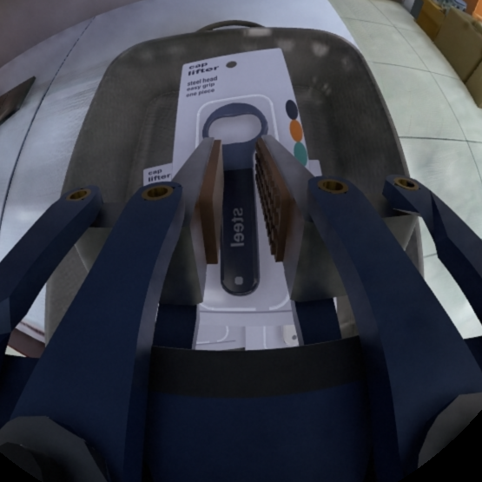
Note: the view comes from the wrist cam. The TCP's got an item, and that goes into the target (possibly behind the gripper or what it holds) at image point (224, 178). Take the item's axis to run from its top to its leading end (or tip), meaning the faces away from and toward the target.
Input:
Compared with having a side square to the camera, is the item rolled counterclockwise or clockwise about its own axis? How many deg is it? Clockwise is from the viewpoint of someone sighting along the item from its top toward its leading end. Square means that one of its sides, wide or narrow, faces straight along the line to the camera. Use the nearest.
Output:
16° clockwise
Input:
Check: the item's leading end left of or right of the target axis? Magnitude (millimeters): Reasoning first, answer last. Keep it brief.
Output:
Leading end at [237, 156], target at [224, 178]
Gap along the axis ≈ 15.1 mm
Pushed straight in, it lands at [238, 169]
Its miss has a component of 16.2 px right
Scale that way ≈ 1.8 px/mm
Offset = 16.2 / 1.8 = 9.0 mm
=> 9.0 mm right
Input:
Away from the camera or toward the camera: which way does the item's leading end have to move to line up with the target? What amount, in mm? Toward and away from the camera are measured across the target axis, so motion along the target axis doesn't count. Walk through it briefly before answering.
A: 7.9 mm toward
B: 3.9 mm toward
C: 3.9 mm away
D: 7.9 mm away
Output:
Leading end at [237, 156], target at [224, 178]
Gap along the axis ≈ 15.1 mm
Pushed straight in, it lands at [238, 169]
Its miss has a component of 6.4 px away from the camera
Scale that way ≈ 1.63 px/mm
Offset = 6.4 / 1.63 = 3.9 mm
=> B
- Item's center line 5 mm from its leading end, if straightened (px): [236, 151]
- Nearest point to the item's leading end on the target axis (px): [220, 166]
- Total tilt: 6°
